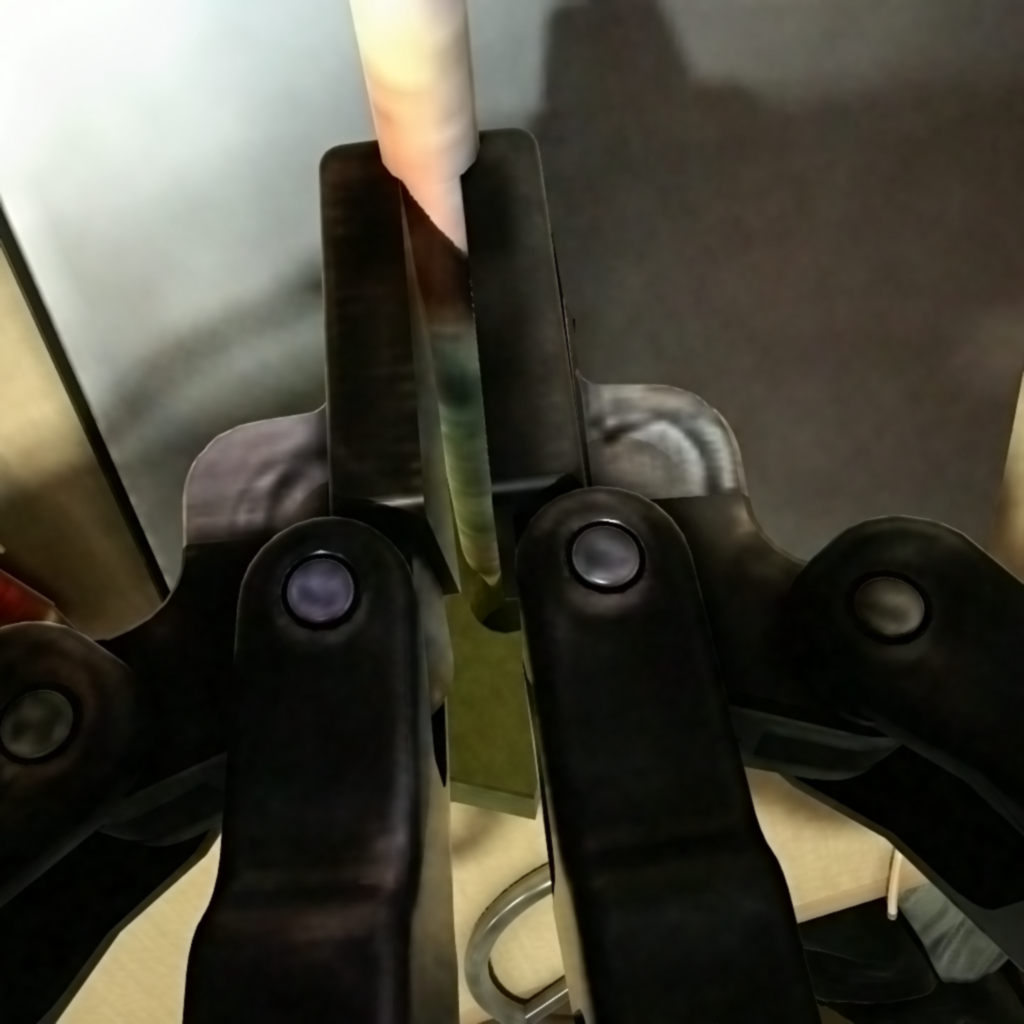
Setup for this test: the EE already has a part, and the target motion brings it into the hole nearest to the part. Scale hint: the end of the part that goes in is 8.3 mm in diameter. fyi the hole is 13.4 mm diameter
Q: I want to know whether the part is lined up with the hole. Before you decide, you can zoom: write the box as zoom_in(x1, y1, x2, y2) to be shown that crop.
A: zoom_in(360, 450, 550, 640)
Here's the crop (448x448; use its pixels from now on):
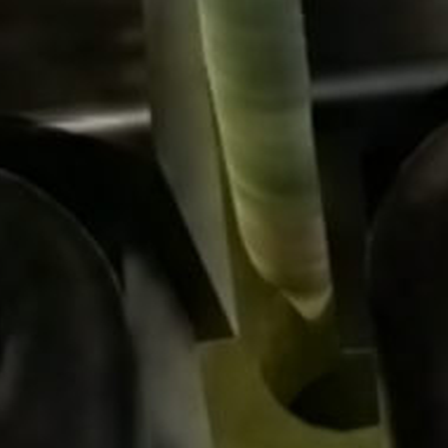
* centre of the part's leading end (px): (311, 311)
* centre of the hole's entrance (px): (344, 344)
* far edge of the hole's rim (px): (334, 260)
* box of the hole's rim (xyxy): [255, 259, 434, 431]
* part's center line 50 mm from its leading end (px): (270, 21)
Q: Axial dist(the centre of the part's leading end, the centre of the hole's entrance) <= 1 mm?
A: yes
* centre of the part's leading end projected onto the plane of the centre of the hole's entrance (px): (311, 312)
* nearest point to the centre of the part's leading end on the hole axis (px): (344, 344)
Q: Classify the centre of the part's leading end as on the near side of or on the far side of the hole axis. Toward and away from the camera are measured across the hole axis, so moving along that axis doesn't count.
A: far side
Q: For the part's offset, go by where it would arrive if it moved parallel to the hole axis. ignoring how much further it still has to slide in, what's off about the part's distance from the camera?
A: it's too far
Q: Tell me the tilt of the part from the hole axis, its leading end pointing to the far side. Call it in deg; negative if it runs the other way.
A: -3
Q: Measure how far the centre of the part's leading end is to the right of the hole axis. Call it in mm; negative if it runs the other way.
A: -2
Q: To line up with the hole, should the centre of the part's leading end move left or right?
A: right
